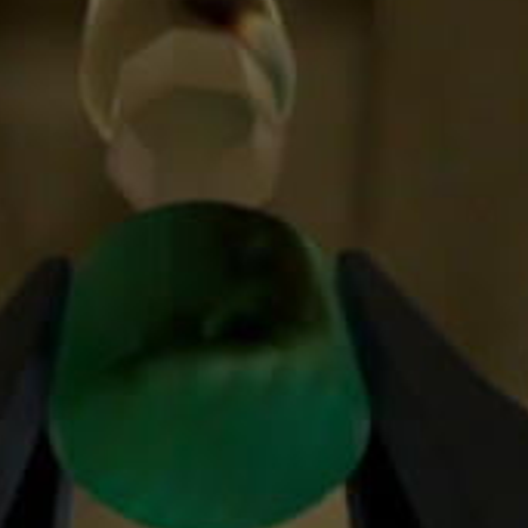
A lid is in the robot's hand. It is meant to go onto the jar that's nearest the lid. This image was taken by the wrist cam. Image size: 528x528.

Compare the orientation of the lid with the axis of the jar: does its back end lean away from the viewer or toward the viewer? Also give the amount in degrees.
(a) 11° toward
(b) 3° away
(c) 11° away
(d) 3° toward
d
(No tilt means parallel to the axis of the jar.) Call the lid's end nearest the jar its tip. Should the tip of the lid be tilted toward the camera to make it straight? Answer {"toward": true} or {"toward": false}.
{"toward": true}
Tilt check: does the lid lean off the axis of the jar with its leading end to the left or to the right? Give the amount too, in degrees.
right, 1°
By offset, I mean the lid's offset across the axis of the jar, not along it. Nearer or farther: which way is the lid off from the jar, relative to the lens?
Farther
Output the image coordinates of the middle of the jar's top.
[195, 157]
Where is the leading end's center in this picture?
[203, 315]
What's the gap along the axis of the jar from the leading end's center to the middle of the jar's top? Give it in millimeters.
33 mm
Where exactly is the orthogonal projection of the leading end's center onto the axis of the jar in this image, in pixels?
[204, 293]
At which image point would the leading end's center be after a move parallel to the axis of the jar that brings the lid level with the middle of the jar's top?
[194, 176]
